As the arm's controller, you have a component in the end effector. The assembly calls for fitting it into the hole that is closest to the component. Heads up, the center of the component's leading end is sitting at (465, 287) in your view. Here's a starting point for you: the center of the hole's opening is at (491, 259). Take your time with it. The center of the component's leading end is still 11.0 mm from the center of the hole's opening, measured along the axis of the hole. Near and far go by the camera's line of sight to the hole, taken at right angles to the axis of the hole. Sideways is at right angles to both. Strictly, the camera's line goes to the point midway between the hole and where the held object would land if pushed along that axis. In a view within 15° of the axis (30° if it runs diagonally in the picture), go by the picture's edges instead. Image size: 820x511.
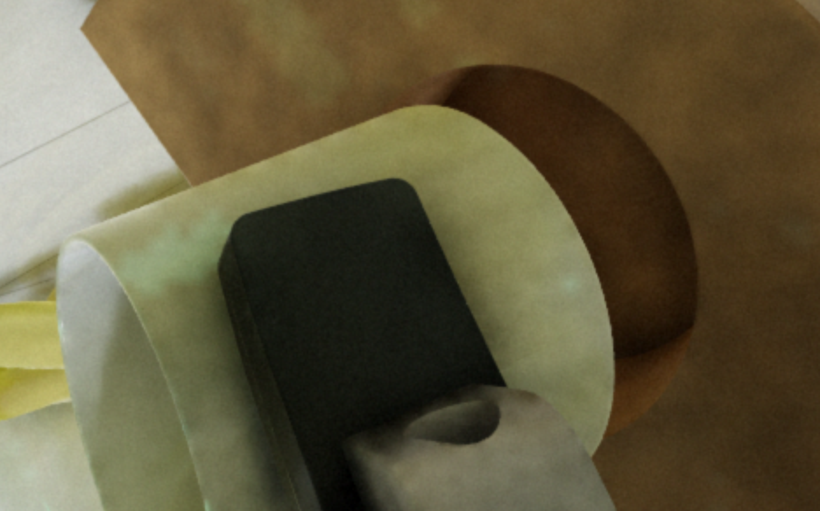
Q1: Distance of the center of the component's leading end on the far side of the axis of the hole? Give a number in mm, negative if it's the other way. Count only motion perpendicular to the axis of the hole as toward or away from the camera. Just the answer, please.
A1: -1
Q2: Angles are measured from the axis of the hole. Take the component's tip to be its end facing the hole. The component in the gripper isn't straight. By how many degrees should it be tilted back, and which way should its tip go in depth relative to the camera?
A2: 19°, tip away from the camera
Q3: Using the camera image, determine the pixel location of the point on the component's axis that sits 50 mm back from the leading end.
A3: (144, 454)
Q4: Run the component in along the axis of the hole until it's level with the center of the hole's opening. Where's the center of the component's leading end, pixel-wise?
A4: (497, 260)
